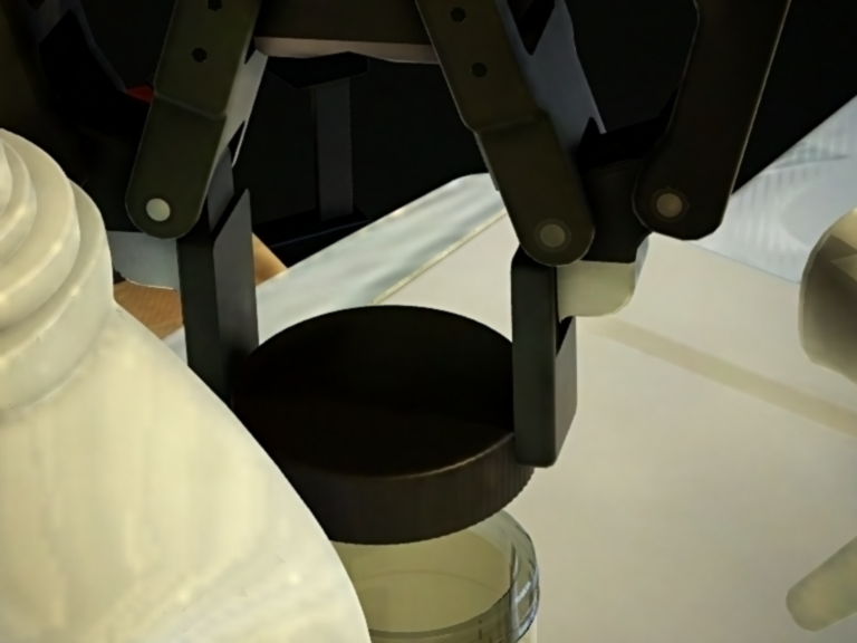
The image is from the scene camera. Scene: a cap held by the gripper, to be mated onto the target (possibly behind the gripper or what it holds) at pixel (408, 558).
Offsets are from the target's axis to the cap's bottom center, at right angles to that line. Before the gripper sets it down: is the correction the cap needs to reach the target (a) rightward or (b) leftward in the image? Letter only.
a
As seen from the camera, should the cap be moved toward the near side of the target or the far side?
far
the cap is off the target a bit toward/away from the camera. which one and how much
toward, 11 mm
